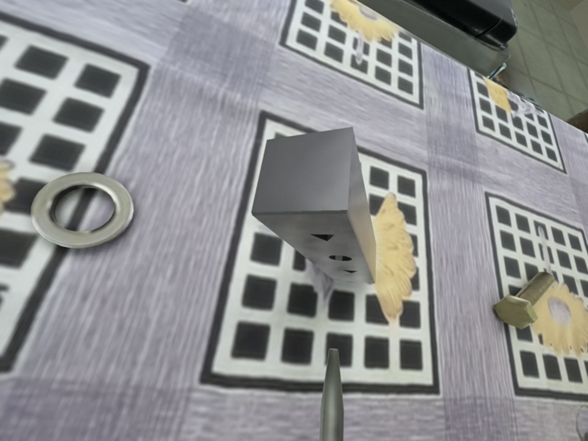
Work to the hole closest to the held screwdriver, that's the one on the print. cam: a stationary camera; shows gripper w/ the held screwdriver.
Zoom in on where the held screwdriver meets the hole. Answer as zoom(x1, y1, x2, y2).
zoom(190, 161, 470, 441)
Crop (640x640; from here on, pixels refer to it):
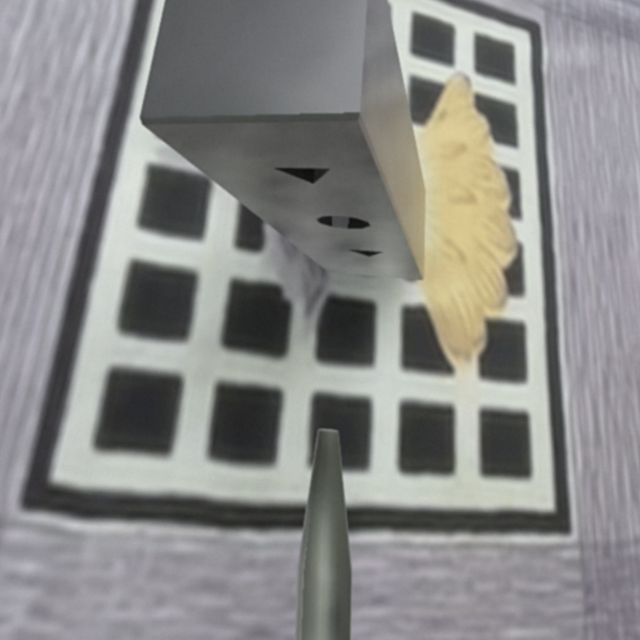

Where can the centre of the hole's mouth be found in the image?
(343, 222)

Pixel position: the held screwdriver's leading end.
(328, 430)

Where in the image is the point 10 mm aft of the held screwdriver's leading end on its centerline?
(324, 522)

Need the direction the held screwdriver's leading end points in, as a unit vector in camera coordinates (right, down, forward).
[0.10, -0.93, 0.34]

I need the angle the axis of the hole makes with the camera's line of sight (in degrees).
77.0

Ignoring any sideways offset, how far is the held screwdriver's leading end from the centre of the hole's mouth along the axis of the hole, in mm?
26.1 mm

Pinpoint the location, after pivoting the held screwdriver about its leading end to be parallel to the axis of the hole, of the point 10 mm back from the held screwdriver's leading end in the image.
(322, 522)

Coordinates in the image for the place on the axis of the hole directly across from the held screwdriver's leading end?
(328, 433)

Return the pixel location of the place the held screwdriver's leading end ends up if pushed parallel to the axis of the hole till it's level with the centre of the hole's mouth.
(342, 227)

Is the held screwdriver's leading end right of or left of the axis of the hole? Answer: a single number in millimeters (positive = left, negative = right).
0.0

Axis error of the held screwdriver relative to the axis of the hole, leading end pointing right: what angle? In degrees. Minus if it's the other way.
-2.0

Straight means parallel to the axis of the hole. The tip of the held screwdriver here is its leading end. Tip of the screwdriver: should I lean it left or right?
Right.

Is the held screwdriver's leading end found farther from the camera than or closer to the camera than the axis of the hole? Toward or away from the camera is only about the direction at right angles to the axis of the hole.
farther

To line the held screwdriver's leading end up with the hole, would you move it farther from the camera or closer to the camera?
closer

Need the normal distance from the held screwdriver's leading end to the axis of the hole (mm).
3.1
